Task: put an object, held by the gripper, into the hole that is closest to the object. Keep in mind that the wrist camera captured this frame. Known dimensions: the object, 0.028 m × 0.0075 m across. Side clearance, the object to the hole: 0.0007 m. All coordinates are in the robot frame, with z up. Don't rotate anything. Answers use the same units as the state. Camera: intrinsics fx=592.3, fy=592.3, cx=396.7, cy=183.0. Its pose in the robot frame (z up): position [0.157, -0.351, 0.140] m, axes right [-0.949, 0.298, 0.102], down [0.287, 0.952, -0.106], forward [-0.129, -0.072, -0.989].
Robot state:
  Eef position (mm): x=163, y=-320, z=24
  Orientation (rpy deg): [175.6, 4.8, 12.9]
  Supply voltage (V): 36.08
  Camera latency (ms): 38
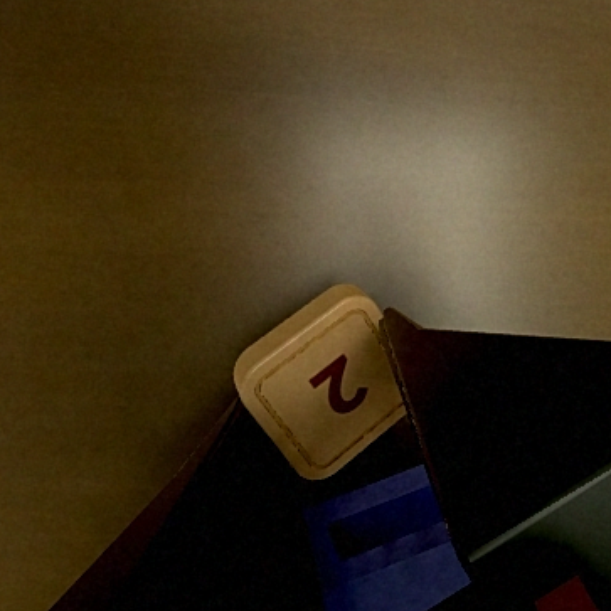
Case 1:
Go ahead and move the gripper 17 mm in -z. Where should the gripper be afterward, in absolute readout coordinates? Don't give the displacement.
x=163, y=-320, z=7
